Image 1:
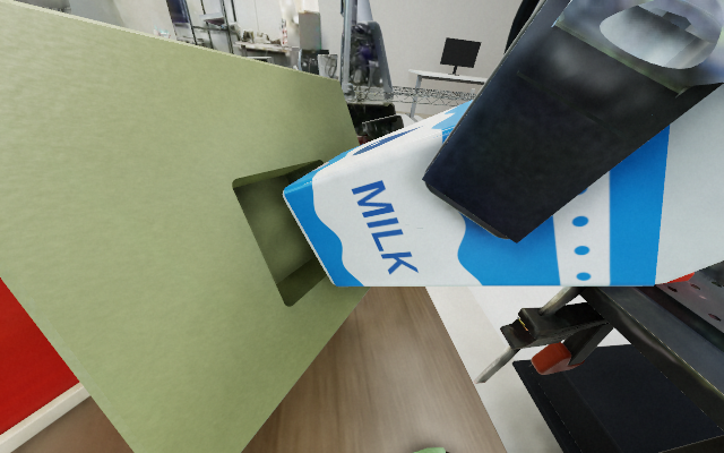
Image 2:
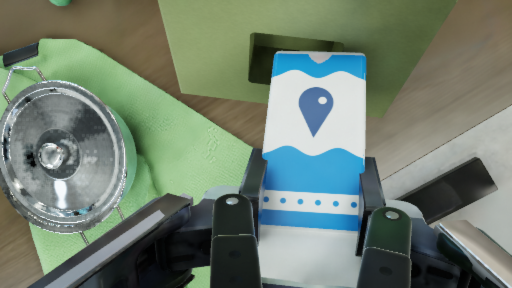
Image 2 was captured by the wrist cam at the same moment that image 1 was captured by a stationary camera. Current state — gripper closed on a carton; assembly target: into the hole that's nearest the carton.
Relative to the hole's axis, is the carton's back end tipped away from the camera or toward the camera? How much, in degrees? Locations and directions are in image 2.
away, 1°

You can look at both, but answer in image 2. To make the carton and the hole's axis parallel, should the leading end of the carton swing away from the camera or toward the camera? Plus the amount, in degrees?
away, 1°

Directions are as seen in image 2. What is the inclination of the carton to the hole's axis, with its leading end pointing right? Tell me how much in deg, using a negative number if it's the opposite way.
-1

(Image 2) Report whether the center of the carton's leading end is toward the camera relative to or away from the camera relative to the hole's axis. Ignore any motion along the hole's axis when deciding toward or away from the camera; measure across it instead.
away

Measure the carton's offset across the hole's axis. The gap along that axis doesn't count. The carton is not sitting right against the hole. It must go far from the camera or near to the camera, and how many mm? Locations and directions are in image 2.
Near to the camera, by 3.2 mm.

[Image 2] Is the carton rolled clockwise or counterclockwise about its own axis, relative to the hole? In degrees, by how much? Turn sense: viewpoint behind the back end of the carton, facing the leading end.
counterclockwise, 10°

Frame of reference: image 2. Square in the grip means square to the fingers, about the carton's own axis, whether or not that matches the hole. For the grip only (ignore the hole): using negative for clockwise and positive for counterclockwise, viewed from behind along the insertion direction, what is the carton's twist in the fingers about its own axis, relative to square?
4°

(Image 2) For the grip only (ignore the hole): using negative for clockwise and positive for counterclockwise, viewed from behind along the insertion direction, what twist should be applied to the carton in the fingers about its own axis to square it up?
-4°

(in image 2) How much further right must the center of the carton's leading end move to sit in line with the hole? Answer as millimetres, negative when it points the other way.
-12.7
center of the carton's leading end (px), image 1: [334, 216]
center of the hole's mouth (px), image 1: [307, 223]
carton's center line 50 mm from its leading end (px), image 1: [474, 186]
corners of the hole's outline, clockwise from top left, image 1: [227, 179], [322, 158], [355, 250], [287, 310]
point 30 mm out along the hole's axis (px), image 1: [382, 207]
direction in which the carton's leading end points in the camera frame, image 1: [-0.83, 0.14, 0.54]
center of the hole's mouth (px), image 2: [292, 64]
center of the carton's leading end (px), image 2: [319, 73]
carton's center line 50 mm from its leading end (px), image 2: [312, 175]
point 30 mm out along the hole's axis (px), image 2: [285, 122]
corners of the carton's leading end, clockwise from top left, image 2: [274, 48], [364, 49], [358, 95], [282, 93]
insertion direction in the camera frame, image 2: [0.12, -0.91, 0.40]
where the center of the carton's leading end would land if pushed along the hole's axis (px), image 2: [319, 70]
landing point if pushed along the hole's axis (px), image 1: [331, 217]
